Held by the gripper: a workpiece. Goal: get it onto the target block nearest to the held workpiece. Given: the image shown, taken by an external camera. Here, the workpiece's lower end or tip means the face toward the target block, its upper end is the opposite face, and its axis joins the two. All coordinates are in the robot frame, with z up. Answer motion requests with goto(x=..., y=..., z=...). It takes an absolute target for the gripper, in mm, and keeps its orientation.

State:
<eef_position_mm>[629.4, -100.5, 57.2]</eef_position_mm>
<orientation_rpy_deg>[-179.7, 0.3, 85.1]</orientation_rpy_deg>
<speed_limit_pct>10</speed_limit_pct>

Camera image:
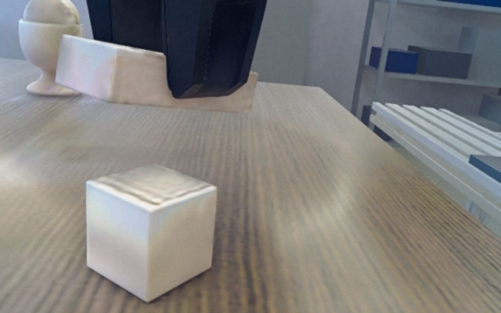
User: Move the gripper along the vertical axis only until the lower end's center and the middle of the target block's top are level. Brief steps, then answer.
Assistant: Now at [629.4, -100.5, 57.2]
Move by [0.0, 0.0, -21.9]
x: 629.4 + 0.0 = 629.4
y: -100.5 + 0.0 = -100.5
z: 57.2 - 21.9 = 35.3
Final answer: goto(x=629.4, y=-100.5, z=35.3)

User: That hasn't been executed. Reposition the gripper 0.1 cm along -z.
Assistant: goto(x=629.4, y=-100.5, z=56.2)
